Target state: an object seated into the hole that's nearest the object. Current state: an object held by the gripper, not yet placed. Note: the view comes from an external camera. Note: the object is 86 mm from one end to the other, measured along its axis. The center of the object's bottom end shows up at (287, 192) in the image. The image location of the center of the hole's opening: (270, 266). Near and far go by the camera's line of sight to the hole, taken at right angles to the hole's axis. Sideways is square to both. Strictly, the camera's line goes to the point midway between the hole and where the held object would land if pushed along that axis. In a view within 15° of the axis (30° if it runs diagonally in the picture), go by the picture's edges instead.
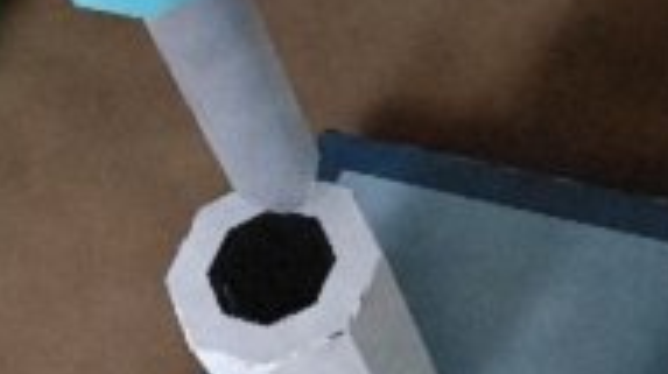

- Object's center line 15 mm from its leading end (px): (247, 110)
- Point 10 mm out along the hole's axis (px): (242, 218)
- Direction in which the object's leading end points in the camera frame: [0.36, 0.35, 0.86]
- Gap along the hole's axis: 2.7 mm
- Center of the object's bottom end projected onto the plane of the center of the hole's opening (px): (294, 206)
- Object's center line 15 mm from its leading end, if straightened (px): (245, 111)

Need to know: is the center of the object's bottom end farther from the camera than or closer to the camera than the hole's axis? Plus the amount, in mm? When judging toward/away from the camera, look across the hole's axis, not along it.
5.2 mm farther

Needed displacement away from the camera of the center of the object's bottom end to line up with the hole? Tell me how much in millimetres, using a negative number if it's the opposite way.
-5.2
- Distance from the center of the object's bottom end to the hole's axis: 7.3 mm
